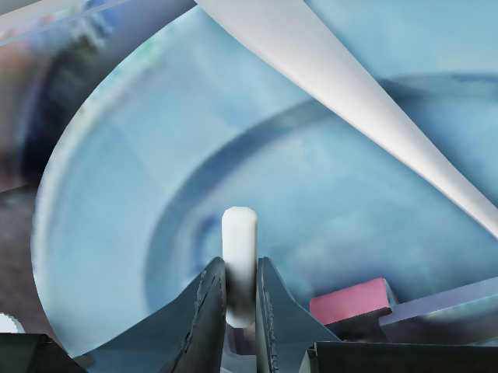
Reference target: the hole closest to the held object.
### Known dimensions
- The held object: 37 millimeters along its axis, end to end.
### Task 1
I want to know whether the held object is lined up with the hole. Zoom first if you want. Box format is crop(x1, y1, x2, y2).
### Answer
crop(150, 223, 300, 373)
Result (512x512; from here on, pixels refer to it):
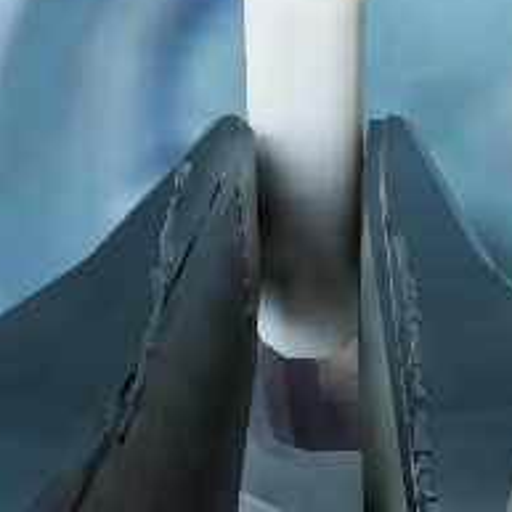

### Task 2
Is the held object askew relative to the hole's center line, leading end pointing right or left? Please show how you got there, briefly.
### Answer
Leading end at [308, 339]
30 mm back along its center line: [305, 37]
If it were straight, that would be at [271, 64]
The difference has a component of 38.1 px right
At about 14.04 px/mm, that's 38.1 / 14.04 = 2.7 mm
Its back end leans asin(2.7 / 30) = 5° that way, so its leading end points left
Answer: left

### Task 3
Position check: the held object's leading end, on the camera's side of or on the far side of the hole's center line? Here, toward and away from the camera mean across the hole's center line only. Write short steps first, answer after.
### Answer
Leading end at [308, 339], hole at [342, 392]
Gap along the axis ≈ 2.7 mm
Pushed straight in, it lands at [311, 361]
Its miss has a component of 35.3 px away from the camera
Scale that way ≈ 10.09 px/mm
Offset = 35.3 / 10.09 = 3.5 mm
Answer: far side

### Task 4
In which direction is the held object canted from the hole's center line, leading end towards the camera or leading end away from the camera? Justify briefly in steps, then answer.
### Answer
If it were straight, the held object would be seen about 40° from end-on
It's seen about 45° from end-on
Its back end leans 45 - 40 = 5° away from the camera, so its leading end points towards the camera
Answer: towards

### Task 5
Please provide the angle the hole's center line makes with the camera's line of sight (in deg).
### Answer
38°
